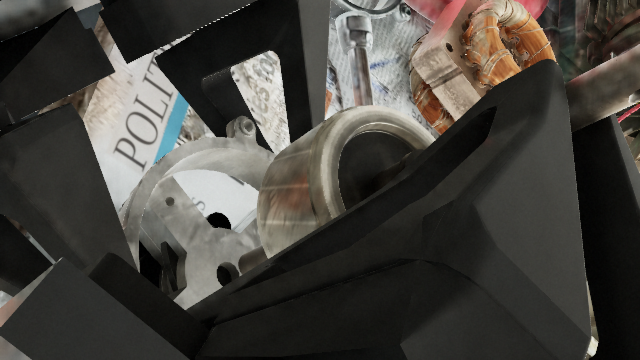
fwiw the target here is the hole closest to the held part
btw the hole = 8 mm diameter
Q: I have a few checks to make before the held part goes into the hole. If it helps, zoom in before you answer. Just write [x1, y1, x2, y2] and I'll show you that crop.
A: [180, 230, 300, 350]
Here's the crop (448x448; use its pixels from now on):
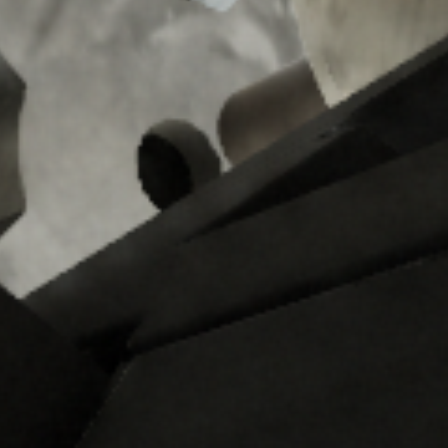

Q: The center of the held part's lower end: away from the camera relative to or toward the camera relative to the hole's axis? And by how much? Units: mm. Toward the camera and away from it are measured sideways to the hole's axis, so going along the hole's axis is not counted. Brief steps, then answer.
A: Leading end at x=260, y=133, hole at x=180, y=169
Gap along the axis ≈ 6.5 mm
Pushed straight in, it lands at x=213, y=154
Its miss has a component of 36.3 px away from the camera
Scale that way ≈ 9.84 px/mm
Offset = 36.3 / 9.84 = 3.7 mm
So: 3.7 mm away

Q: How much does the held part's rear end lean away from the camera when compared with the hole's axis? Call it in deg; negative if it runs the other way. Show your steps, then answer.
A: If it were straight, the held part would be seen about 40° from end-on
It's seen about 33° from end-on
Its rear end leans 40 - 33 = 7° toward the camera, so its leading end points away from the camera
So: -7

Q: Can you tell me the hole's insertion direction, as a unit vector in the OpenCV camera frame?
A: [-0.66, 0.34, 0.67]

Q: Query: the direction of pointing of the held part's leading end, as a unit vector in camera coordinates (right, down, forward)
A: [-0.57, 0.34, 0.75]

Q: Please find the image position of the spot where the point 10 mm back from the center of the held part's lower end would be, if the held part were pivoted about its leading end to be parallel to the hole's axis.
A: x=337, y=99
